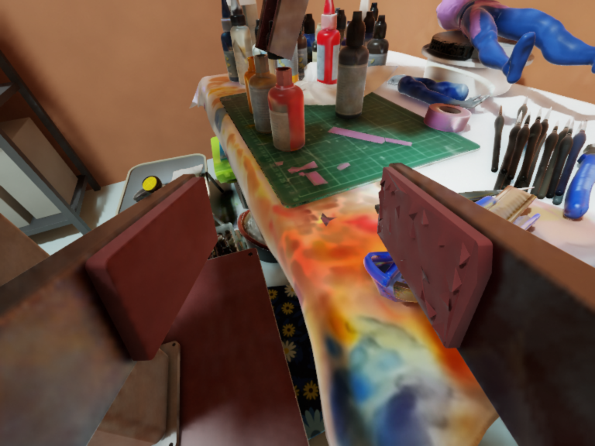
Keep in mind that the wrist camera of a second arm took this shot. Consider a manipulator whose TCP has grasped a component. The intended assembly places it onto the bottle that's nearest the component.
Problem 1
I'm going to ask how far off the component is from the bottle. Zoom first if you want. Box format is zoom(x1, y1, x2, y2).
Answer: zoom(230, 0, 330, 100)
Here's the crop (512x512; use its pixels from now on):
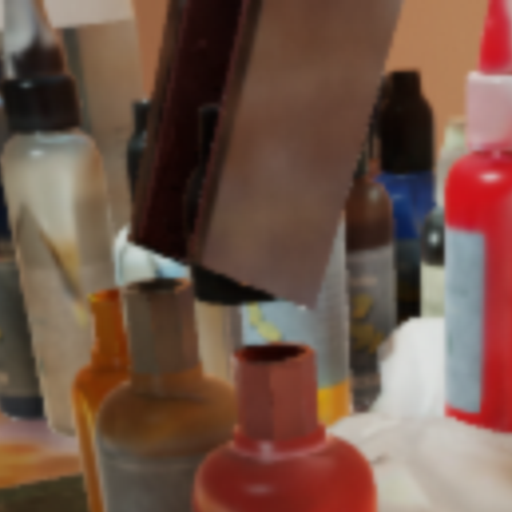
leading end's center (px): (246, 294)
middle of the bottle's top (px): (273, 352)
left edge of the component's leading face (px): (192, 298)
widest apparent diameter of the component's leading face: 108 px
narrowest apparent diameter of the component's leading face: 22 px
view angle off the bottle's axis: 77°
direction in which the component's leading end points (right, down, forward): [0.05, 0.73, 0.68]
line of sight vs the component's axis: 80°
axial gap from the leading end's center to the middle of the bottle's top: 8 mm
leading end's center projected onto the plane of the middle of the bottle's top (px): (251, 344)
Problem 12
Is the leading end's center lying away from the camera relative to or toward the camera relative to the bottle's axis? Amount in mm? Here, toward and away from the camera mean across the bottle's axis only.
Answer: Unclear from this view: probably between 4 mm away and 15 mm away. A closer look or another angle would help.
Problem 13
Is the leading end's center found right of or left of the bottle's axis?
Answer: left
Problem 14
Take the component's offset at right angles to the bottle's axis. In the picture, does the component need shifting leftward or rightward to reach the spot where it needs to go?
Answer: It needs shifting rightward.
